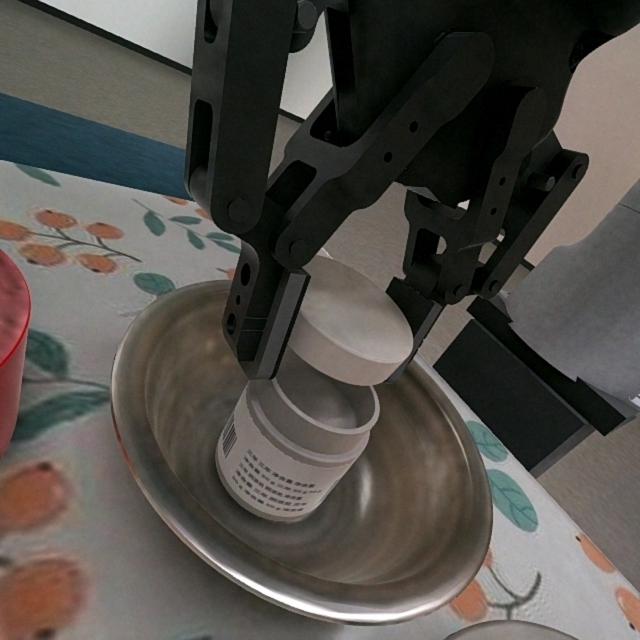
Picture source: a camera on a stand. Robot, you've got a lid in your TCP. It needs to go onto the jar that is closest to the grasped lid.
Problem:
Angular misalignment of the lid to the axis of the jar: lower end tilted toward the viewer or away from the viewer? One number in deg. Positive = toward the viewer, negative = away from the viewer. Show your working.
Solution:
If it were straight, the lid would be seen about 61° from end-on
It's seen about 59° from end-on
Its top leans 61 - 59 = 2° toward the viewer, so its lower end points away from the viewer
Answer: -2
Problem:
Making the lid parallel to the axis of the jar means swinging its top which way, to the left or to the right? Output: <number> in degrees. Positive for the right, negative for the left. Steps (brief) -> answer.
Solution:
Lower end at x=333, y=327
10 mm back along its center line: x=348, y=307
If it were straight, that would be at x=346, y=305
The difference has a component of 2.5 px to the right
At about 2.96 px/mm, that's 2.5 / 2.96 = 0.8 mm
Its top leans asin(0.8 / 10) = 5° that way, so its lower end points to the left
Answer: -5
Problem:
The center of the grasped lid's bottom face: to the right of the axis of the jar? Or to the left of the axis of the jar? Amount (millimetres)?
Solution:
left, 8.2 mm
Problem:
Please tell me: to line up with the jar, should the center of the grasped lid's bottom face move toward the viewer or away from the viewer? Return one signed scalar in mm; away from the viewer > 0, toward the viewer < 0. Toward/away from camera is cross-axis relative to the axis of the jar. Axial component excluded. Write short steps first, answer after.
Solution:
Lower end at x=333, y=327, jar at x=326, y=382
Gap along the axis ≈ 14.9 mm
Pushed straight on, it lands at x=314, y=357
Its miss has a component of 14.7 px away from the viewer
Scale that way ≈ 1.6 px/mm
Offset = 14.7 / 1.6 = 9.2 mm
Answer: -9.2
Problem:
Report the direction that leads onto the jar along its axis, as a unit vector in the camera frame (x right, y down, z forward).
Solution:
[-0.44, 0.76, 0.48]
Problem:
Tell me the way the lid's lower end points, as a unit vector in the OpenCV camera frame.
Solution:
[-0.50, 0.69, 0.52]
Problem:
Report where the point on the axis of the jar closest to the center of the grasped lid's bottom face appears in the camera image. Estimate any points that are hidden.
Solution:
x=346, y=351
